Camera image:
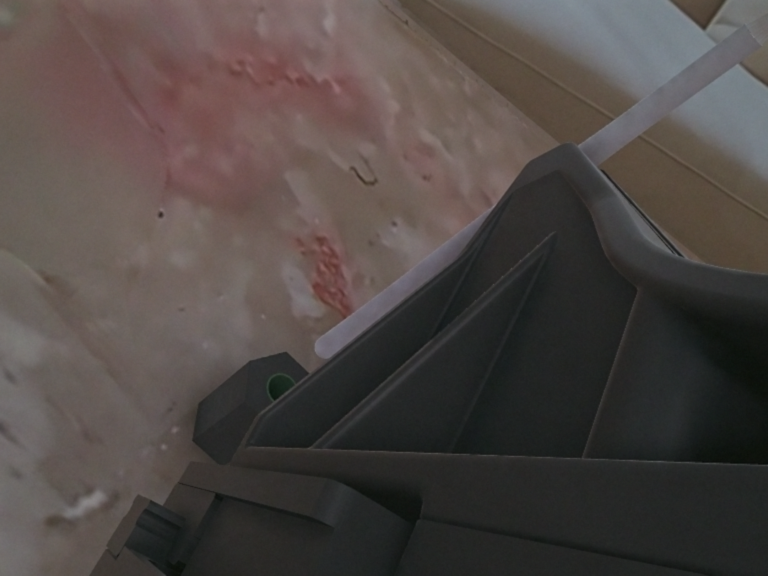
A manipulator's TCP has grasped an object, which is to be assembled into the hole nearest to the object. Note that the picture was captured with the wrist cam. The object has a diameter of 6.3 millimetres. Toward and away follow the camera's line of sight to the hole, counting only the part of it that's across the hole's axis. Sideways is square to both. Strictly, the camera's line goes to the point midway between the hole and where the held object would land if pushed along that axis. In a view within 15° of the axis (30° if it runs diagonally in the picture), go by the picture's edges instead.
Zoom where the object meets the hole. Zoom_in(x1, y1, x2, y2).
zoom_in(160, 270, 400, 510)
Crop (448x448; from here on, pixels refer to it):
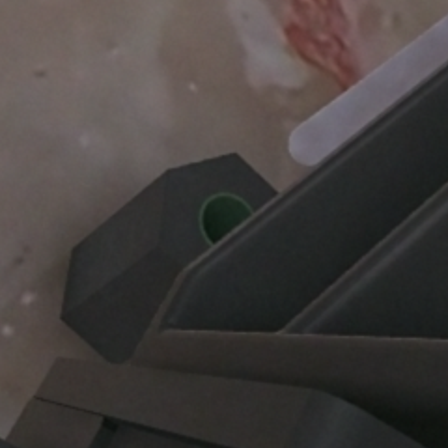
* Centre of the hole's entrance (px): (228, 223)
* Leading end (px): (299, 152)
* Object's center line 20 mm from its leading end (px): (373, 97)
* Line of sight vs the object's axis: 40°
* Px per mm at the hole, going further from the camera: 4.7
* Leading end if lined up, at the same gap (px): (354, 134)
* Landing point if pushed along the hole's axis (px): (176, 242)
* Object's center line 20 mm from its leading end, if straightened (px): (372, 98)
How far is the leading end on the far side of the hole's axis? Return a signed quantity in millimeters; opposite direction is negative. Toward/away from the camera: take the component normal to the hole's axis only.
-11
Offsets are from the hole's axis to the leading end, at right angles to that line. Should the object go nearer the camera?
No
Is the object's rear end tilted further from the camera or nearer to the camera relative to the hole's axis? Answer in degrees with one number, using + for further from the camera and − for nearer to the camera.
1
